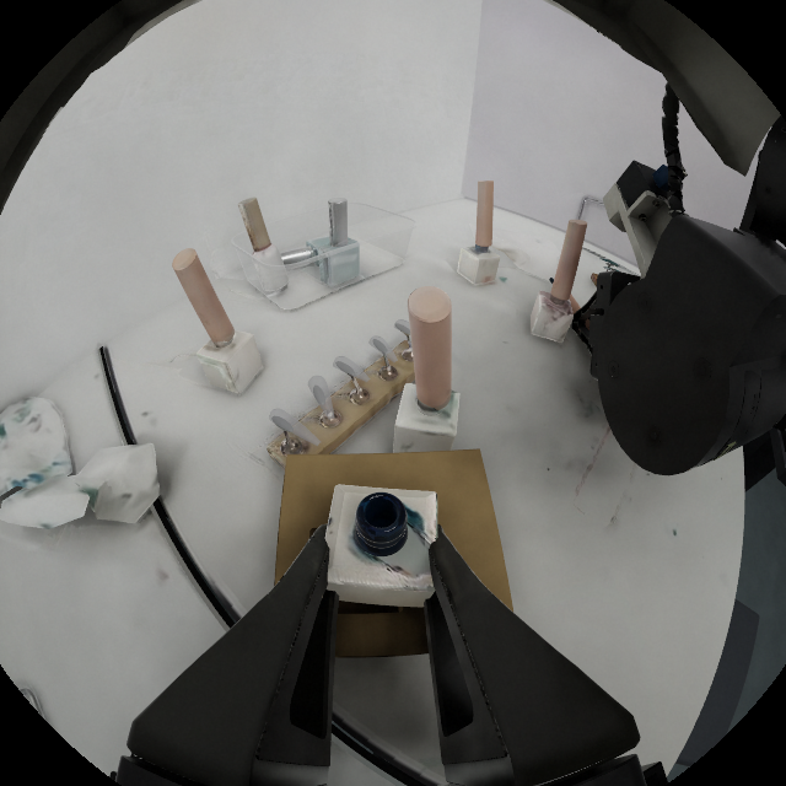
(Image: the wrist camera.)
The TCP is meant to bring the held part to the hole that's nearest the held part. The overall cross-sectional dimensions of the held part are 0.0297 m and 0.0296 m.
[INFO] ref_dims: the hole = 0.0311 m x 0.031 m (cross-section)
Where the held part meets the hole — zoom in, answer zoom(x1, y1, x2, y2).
zoom(240, 390, 540, 690)
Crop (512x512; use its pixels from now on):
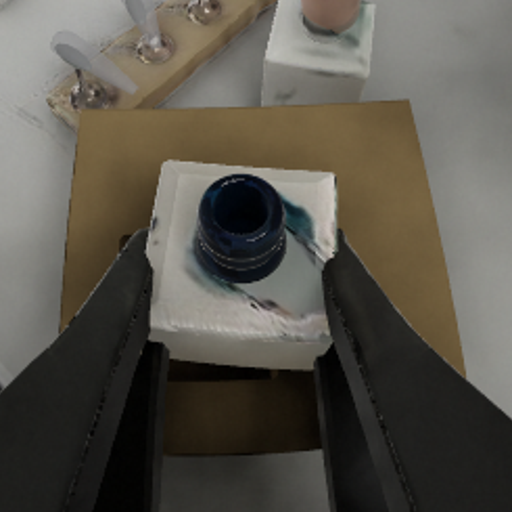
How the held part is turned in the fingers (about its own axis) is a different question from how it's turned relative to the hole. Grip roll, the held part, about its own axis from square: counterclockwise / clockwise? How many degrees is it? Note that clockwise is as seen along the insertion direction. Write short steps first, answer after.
Across its leading end, its midline runs from [168, 287] to [318, 299]
Square in the fingers, that would run from [167, 294] to [318, 292]
So it's rolled about 6° clockwise
=> 6° clockwise
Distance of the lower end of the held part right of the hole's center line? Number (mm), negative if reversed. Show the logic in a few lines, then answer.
Leading end at [243, 295], hole at [194, 306]
Gap along the axis ≈ 1.6 mm
Pushed straight in, it lands at [242, 297]
Its miss has a component of 48.0 px right
Scale that way ≈ 5.05 px/mm
Offset = 48.0 / 5.05 = 9.5 mm
=> 9.5
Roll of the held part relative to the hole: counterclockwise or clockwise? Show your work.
Across its leading end, its midline runs from [168, 287] to [318, 299]
Matched to the hole, that would run from [167, 296] to [318, 290]
So it's rolled about 8° clockwise
=> clockwise
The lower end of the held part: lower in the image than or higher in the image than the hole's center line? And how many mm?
2.3 mm higher
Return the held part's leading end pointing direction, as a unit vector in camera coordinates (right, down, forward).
[-0.02, 0.73, 0.69]
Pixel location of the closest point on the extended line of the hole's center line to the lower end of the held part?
[194, 304]
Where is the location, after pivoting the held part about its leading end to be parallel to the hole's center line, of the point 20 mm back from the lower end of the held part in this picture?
[244, 270]
